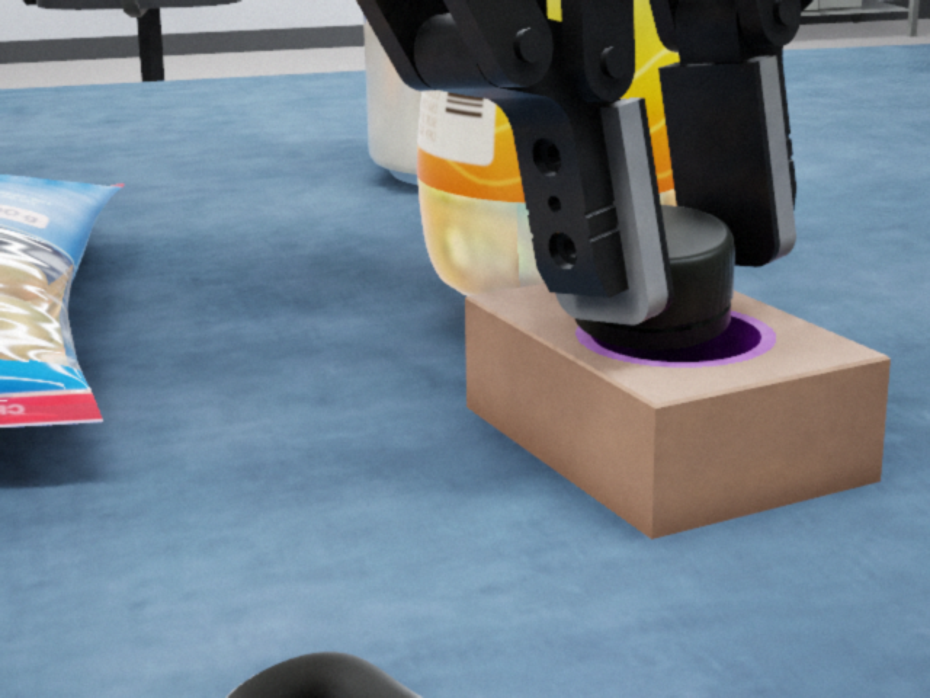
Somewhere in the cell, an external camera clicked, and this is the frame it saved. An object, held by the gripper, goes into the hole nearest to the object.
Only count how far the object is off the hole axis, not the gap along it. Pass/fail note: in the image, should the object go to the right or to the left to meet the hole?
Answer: To the right

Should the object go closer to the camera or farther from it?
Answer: Closer

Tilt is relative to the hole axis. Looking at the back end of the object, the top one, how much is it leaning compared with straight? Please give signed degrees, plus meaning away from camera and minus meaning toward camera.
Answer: -8°

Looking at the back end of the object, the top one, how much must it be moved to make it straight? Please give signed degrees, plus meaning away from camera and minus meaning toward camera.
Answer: +8°
